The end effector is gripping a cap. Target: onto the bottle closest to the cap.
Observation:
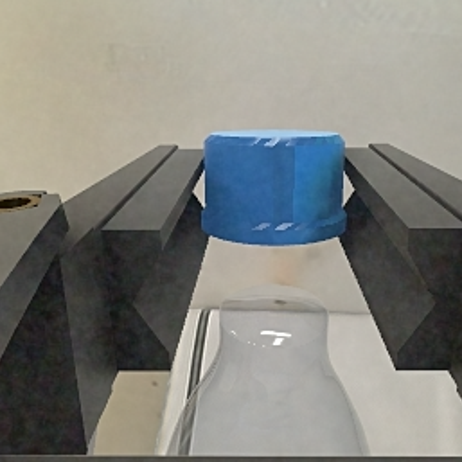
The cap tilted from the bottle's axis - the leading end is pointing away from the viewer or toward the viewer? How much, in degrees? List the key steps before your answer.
If it were straight, the cap would be seen about 68° from end-on
It's seen about 75° from end-on
Its top leans 75 - 68 = 7° away from the viewer, so its leading end points toward the viewer
Answer: toward, 7°

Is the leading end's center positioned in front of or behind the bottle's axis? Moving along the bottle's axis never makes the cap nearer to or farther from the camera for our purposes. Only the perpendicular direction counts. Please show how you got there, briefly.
Leading end at (273, 224), bottle at (273, 311)
Gap along the axis ≈ 20.9 mm
Pushed straight on, it lands at (271, 304)
Its miss has a component of 6.8 px away from the viewer
Scale that way ≈ 2.25 px/mm
Offset = 6.8 / 2.25 = 3.0 mm
Answer: behind

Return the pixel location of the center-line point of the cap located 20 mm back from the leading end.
(273, 137)

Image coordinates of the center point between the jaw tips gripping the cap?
(272, 190)

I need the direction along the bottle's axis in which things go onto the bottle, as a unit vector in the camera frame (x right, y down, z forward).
[-0.01, 0.95, 0.32]

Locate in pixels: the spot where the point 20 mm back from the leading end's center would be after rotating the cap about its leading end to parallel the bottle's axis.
(275, 138)
